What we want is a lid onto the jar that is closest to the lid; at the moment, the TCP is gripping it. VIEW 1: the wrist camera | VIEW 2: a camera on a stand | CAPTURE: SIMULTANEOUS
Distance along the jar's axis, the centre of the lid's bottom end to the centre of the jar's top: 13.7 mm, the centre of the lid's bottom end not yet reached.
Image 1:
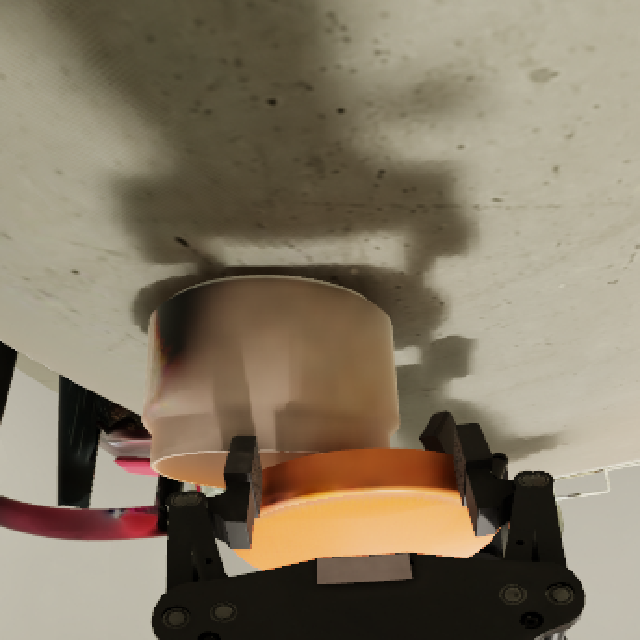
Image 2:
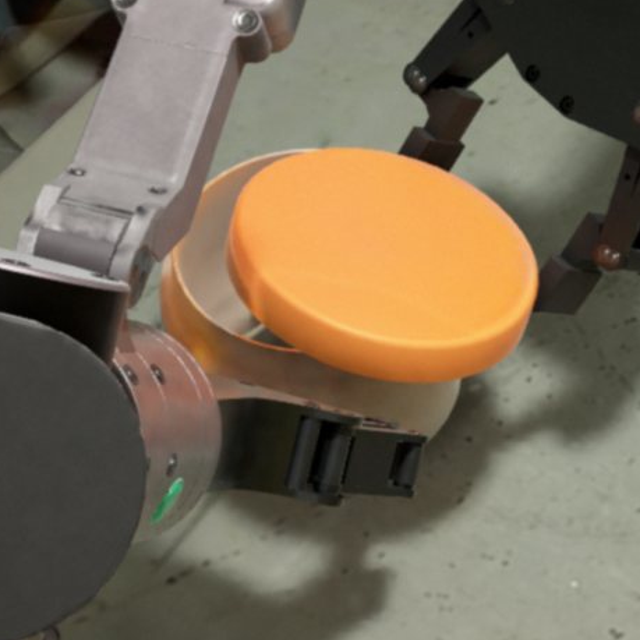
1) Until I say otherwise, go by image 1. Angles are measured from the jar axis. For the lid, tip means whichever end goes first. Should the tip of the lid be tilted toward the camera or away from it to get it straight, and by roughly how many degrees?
Toward the camera, 16°
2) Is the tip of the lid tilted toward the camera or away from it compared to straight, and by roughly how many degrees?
Away from the camera, 16°
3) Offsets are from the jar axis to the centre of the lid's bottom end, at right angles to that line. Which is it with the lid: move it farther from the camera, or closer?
Move it farther from the camera, 3 mm.
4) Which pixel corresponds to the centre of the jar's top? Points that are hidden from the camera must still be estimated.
[270, 473]
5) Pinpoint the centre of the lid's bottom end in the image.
[363, 508]
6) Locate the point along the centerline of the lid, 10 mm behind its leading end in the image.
[365, 535]
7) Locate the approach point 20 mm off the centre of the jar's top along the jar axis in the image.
[271, 529]
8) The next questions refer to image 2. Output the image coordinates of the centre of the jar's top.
[311, 249]
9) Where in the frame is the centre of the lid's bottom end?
[377, 278]
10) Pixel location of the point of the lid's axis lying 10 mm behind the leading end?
[385, 252]
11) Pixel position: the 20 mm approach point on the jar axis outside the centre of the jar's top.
[310, 202]
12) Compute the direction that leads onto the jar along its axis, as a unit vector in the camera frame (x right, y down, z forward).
[-0.01, 0.67, 0.74]
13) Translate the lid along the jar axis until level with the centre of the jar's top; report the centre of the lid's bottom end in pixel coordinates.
[377, 310]
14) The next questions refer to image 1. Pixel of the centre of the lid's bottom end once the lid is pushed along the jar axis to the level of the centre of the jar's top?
[361, 470]
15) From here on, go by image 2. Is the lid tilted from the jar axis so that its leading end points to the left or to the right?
left
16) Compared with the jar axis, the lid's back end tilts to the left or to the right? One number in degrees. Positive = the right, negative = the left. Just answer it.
14
